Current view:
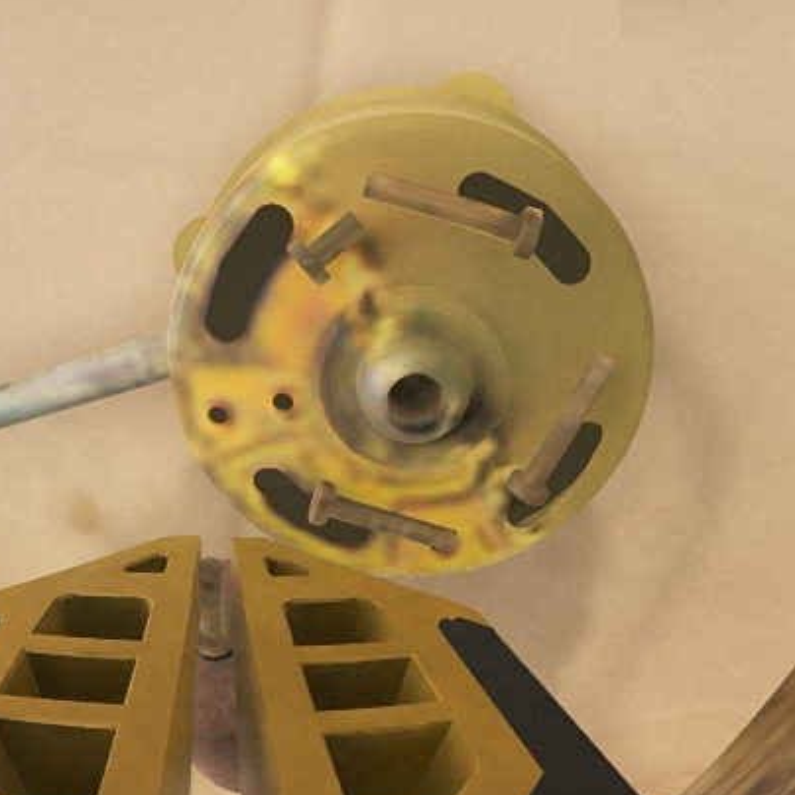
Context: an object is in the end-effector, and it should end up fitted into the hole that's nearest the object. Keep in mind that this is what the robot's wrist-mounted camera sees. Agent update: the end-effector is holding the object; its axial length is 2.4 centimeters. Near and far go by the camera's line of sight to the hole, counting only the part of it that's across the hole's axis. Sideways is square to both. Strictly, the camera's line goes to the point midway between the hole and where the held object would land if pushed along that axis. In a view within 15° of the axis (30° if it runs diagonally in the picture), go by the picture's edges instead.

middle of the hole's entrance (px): (218, 641)
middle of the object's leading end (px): (214, 640)
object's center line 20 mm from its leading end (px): (210, 580)
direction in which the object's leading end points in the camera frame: [0.00, 0.75, 0.66]
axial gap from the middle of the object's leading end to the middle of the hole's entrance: 5 mm
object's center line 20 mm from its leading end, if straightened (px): (176, 574)
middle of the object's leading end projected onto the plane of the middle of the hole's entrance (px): (221, 653)
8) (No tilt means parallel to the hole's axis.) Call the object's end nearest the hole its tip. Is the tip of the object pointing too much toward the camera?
No
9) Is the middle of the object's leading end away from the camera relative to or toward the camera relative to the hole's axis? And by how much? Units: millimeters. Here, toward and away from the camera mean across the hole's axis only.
toward, 3 mm
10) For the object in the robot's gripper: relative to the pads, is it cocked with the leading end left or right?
right
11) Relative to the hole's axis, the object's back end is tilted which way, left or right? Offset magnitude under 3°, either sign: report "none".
right
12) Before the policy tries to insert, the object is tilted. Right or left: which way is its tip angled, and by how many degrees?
Left, 11.0 degrees
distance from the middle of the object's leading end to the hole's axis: 3 mm
